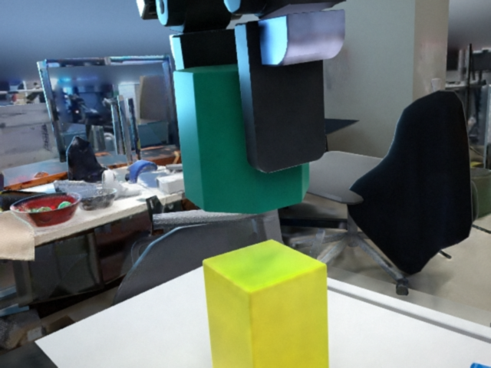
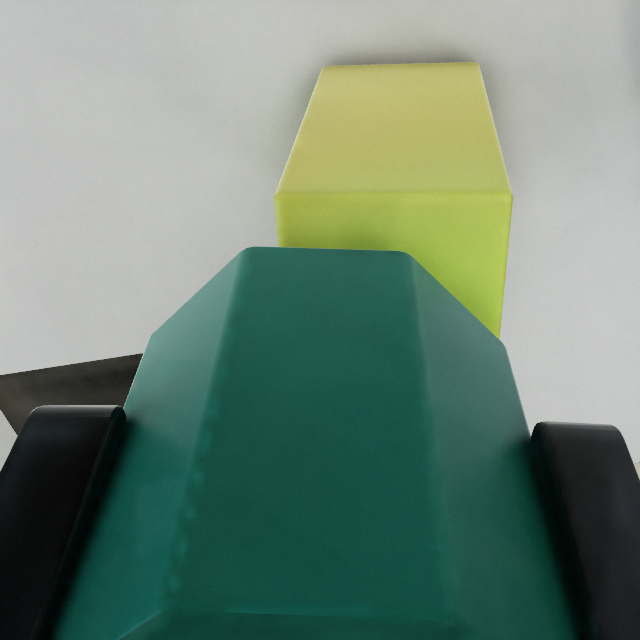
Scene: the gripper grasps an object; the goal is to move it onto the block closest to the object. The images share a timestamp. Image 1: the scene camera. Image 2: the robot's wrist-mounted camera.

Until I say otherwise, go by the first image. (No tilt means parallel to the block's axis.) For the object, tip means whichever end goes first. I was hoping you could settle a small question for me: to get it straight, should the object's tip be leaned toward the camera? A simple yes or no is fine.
Yes
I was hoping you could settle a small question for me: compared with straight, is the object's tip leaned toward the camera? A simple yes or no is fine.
No
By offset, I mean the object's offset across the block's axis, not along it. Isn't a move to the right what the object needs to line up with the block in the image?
Yes
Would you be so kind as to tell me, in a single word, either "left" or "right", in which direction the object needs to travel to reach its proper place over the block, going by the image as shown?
right
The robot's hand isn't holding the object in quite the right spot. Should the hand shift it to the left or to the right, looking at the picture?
It should shift it to the right.
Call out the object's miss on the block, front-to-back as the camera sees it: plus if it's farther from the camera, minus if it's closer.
+5.6 mm
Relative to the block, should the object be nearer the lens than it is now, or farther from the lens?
Nearer
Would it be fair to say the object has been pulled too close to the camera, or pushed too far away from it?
pushed
